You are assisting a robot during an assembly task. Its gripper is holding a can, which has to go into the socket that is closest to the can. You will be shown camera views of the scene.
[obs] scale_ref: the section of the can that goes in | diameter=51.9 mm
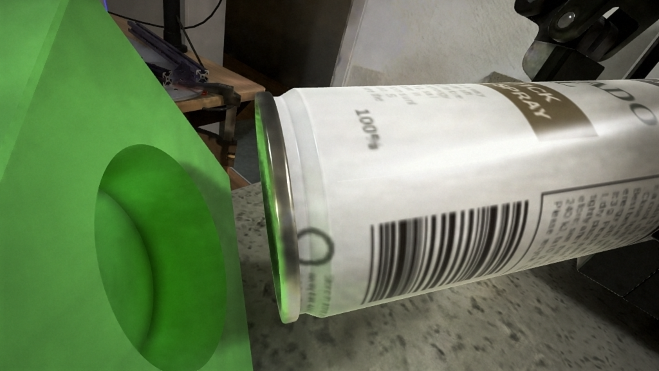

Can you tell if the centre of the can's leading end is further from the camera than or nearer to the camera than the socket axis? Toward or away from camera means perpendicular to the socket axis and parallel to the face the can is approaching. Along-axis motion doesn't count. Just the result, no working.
nearer

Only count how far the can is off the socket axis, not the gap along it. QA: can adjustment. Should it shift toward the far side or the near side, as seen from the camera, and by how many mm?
Far side, 5 mm

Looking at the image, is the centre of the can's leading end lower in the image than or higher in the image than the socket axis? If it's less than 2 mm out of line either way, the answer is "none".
higher

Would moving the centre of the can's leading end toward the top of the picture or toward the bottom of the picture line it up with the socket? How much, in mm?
down, 4 mm

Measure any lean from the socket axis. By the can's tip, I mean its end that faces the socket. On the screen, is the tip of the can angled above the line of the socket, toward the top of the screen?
Yes

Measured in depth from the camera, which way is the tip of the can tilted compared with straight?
Toward the camera

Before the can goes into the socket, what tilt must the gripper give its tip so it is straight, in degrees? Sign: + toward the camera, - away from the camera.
-11.8°

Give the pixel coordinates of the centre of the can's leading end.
[266, 206]

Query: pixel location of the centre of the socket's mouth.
[181, 250]

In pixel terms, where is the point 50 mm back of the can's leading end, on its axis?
[449, 182]

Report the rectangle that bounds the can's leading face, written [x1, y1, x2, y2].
[254, 92, 283, 324]

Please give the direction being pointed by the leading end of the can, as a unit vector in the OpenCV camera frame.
[-0.96, 0.11, -0.26]

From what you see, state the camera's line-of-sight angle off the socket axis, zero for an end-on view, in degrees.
64.6°

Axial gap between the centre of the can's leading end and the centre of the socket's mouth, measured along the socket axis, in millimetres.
23 mm

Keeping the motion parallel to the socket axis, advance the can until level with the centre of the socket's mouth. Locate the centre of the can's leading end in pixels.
[167, 236]

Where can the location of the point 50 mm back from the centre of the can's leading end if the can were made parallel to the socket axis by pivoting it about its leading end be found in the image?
[465, 146]
